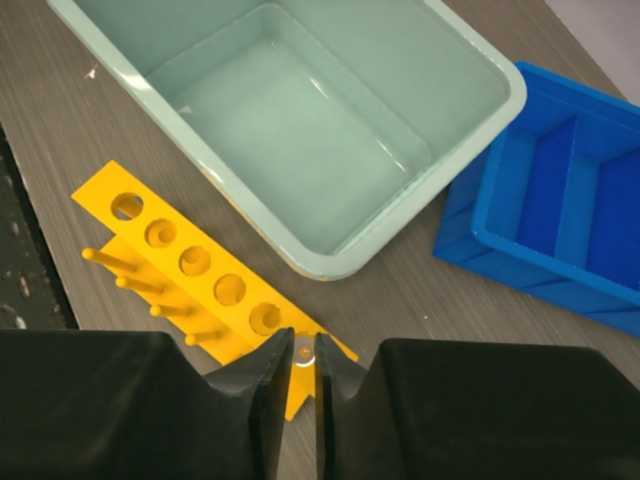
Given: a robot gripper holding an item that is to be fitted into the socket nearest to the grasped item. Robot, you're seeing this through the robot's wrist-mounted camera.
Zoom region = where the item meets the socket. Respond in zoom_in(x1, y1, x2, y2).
zoom_in(250, 300, 350, 400)
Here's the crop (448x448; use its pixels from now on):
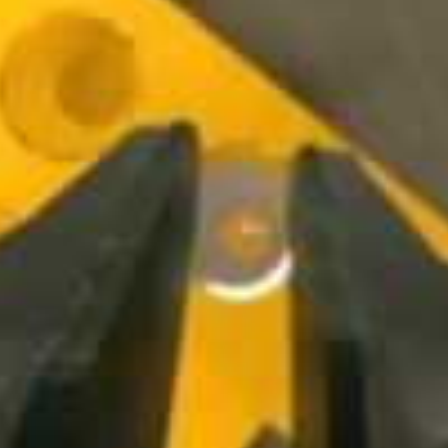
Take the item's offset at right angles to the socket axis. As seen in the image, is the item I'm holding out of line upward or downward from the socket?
downward
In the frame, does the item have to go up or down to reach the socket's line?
It has to go up in the frame.
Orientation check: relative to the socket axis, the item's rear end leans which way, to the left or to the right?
left
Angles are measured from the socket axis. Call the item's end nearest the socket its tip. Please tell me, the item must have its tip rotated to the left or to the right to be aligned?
To the left.
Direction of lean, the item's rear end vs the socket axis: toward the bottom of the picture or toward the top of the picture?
up
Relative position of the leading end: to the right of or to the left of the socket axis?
right
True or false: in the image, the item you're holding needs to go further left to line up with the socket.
True
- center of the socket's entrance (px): (234, 217)
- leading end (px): (248, 232)
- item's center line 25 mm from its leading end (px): (246, 231)
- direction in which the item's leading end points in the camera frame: [-0.03, 0.34, 0.94]
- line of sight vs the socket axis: 5°
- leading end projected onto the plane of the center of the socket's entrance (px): (245, 227)
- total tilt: 7°
